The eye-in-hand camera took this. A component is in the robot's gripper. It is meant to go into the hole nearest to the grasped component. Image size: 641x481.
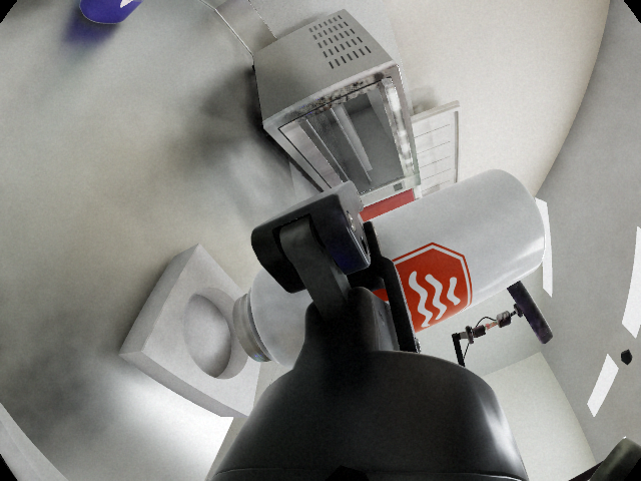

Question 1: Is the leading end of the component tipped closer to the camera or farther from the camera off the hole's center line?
Closer
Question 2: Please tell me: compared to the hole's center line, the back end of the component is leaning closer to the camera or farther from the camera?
Farther
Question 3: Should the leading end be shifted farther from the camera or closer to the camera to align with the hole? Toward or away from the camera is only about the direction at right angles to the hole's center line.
Closer
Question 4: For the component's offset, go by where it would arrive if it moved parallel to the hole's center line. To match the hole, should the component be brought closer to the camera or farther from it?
Closer
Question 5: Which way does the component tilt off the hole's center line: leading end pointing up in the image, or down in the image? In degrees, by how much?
4° down
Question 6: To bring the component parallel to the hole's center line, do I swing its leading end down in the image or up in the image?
Up
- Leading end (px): (252, 329)
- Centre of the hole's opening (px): (219, 332)
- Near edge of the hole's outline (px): (184, 339)
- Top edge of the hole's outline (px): (209, 287)
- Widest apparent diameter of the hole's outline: 94 px
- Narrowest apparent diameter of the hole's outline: 64 px
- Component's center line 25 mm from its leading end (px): (279, 320)
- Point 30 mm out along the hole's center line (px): (247, 325)
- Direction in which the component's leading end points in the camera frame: [-0.91, 0.39, 0.12]
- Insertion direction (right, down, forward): [-0.89, 0.35, 0.30]
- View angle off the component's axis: 63°
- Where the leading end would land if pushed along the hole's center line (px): (233, 333)
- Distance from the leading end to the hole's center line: 17 mm
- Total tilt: 10°
